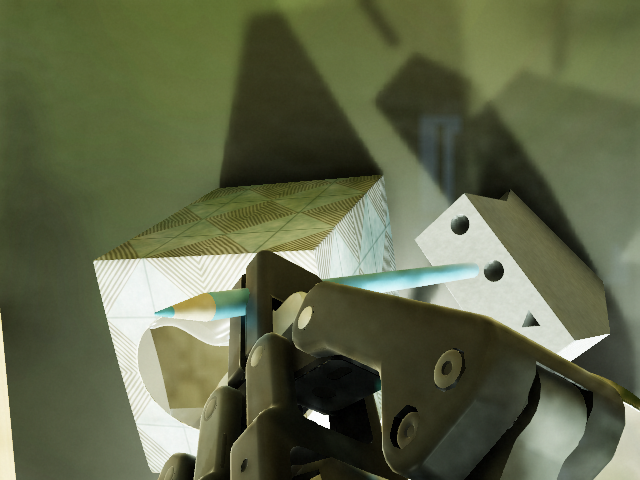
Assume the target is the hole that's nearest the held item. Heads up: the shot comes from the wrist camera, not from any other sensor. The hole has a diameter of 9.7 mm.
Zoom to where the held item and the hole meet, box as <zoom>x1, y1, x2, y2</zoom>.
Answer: <zoom>430, 210, 540, 320</zoom>
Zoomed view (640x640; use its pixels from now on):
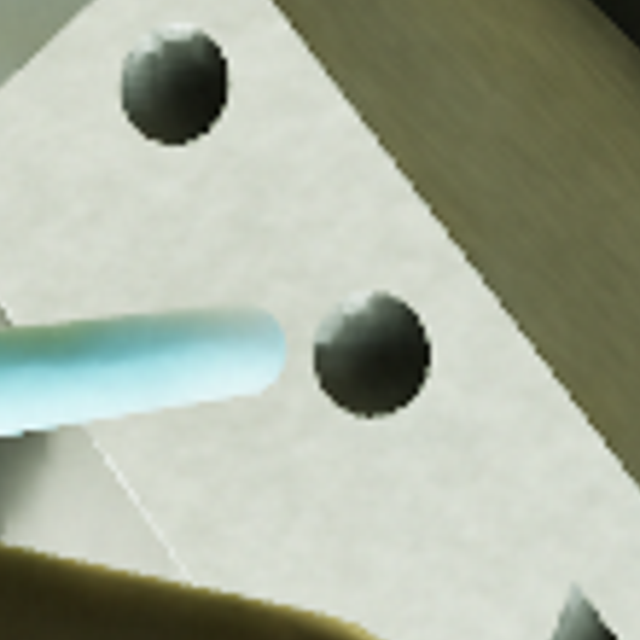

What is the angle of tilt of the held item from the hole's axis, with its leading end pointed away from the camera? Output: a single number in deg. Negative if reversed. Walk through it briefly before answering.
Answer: Leading end at [248, 346]
30 mm back along its center line: [68, 372]
If it were straight, that would be at [41, 343]
The difference has a component of 26.0 px closer to the camera
At about 13.18 px/mm, that's 26.0 / 13.18 = 2.0 mm
Its back end leans asin(2.0 / 30) = 4° that way, so its leading end points farther from the camera
So: 4

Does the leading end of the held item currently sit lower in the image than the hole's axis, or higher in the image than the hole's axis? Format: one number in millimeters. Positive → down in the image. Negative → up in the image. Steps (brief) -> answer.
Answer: Leading end at [248, 346], hole at [370, 354]
Gap along the axis ≈ 15.8 mm
Pushed straight in, it lands at [344, 348]
Its miss has a component of 5.8 px up in the image
Scale that way ≈ 13.19 px/mm
Offset = 5.8 / 13.19 = 0.4 mm
So: -0.4

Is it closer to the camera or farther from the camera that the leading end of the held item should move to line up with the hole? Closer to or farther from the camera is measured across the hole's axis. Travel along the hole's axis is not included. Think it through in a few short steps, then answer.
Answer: Leading end at [248, 346], hole at [370, 354]
Gap along the axis ≈ 15.8 mm
Pushed straight in, it lands at [344, 348]
Its miss has a component of 26.7 px farther from the camera
Scale that way ≈ 12.28 px/mm
Offset = 26.7 / 12.28 = 2.2 mm
So: closer
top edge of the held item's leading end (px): [247, 300]
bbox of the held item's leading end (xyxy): [204, 300, 292, 393]
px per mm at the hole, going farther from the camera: 12.3
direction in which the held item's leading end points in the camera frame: [0.58, -0.02, 0.81]
